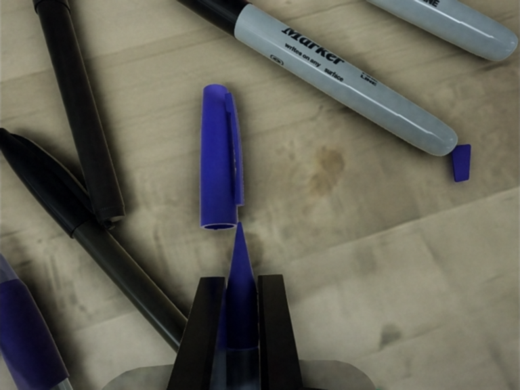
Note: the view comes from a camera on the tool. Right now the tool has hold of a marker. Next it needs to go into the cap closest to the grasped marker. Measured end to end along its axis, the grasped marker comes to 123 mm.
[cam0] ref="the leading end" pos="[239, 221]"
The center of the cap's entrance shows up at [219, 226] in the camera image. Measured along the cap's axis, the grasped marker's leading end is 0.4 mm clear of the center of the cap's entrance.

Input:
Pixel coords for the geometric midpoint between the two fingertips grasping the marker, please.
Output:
[243, 309]
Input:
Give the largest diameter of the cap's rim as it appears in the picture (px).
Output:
30
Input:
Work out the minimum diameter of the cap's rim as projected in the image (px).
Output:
5
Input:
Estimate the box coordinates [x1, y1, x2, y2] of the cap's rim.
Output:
[204, 224, 234, 229]
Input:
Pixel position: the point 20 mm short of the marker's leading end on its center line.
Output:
[241, 296]
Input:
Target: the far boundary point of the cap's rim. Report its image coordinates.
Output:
[219, 229]
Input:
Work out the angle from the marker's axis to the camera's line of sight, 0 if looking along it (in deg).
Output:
80.5
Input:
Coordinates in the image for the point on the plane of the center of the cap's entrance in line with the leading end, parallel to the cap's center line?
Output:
[239, 220]
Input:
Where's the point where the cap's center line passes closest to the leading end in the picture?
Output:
[219, 228]
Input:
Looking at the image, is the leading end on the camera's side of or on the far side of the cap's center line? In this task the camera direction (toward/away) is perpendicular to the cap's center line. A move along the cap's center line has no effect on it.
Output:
Camera's side
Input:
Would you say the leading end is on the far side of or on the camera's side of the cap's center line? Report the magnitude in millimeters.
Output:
9.5 mm to the camera's side
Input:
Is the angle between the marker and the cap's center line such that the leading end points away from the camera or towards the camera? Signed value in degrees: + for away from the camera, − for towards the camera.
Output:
-0.5
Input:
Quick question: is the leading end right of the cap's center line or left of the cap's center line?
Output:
Right
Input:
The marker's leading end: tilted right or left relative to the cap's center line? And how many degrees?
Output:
0.9° right
